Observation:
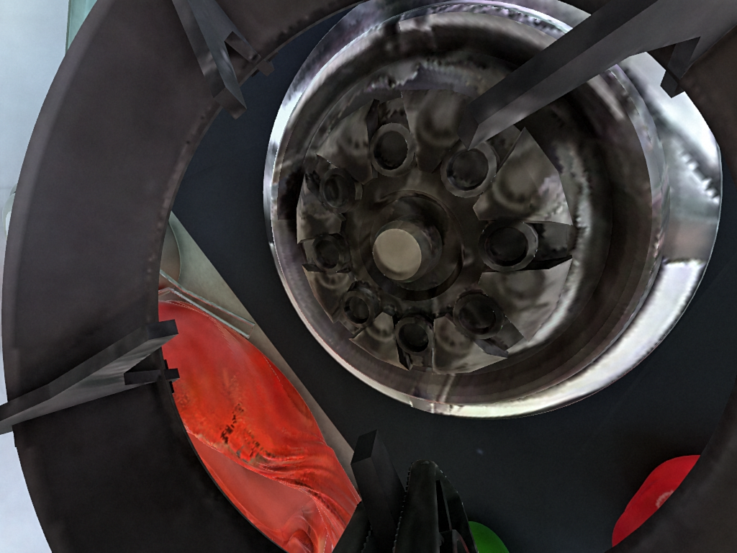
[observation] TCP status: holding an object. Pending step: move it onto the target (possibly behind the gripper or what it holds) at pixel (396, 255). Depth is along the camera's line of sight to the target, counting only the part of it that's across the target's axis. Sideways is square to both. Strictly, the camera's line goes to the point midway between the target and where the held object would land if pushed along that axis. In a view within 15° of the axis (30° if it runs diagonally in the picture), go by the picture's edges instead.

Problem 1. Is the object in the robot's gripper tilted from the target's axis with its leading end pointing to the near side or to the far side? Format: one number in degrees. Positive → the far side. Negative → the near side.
17
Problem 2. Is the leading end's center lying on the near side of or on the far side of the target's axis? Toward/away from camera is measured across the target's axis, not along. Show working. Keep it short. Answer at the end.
Leading end at x=361, y=269, target at x=396, y=255
Gap along the axis ≈ 40.5 mm
Pushed straight on, it lands at x=403, y=246
Its miss has a component of 10.8 px to the near side
Scale that way ≈ 1.84 px/mm
Offset = 10.8 / 1.84 = 5.9 mm
Answer: Near side
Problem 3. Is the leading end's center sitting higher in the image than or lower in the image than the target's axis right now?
Higher
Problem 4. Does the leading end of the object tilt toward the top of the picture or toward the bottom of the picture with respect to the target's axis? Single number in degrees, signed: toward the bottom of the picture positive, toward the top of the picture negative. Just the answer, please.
17
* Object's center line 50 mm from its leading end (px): x=273, y=243
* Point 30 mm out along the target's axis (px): x=366, y=272
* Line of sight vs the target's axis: 28 degrees
